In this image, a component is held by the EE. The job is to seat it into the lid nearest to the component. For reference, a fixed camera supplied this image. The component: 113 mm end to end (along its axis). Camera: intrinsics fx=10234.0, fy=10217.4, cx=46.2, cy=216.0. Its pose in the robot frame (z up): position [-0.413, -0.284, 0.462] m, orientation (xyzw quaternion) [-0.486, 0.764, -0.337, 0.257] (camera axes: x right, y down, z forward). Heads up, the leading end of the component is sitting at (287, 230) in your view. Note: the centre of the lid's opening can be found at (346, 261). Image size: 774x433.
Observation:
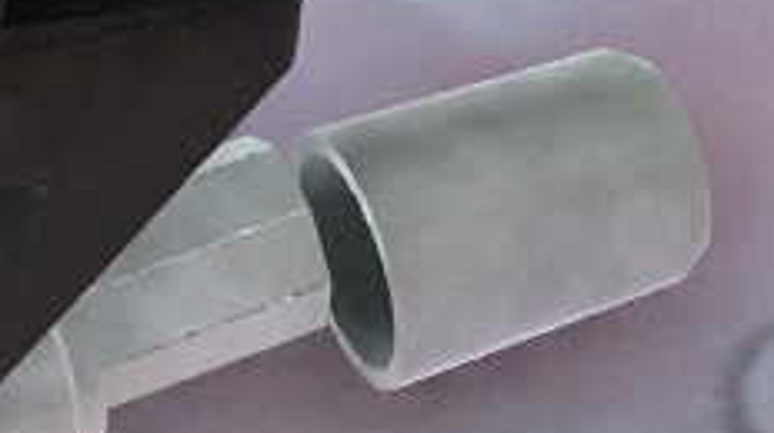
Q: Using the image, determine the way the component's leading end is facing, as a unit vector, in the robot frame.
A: [0.02, -1.00, 0.03]
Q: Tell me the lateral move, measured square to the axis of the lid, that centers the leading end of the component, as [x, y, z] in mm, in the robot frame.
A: [-3.2, 0.0, -1.5]
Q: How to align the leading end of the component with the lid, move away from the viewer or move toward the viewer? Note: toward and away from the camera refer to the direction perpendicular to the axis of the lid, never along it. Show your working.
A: Leading end at (287, 230), lid at (346, 261)
Gap along the axis ≈ 2.9 mm
Pushed straight in, it lands at (326, 217)
Its miss has a component of 5.6 px away from the viewer
Scale that way ≈ 4.32 px/mm
Offset = 5.6 / 4.32 = 1.3 mm
Answer: toward
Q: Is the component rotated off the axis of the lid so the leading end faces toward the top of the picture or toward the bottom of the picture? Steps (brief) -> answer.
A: Leading end at (287, 230)
10 mm back along its center line: (153, 279)
If it were straight, that would be at (152, 274)
The difference has a component of 5.3 px toward the bottom of the picture
At about 14.89 px/mm, that's 5.3 / 14.89 = 0.4 mm
Its tail end leans asin(0.4 / 10) = 2° that way, so its leading end points toward the top of the picture
Answer: up
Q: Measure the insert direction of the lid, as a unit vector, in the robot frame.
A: [0.00, -1.00, 0.00]
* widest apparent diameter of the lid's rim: 225 px
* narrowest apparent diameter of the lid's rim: 65 px
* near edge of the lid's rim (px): (379, 251)
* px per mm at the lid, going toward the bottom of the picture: 14.8
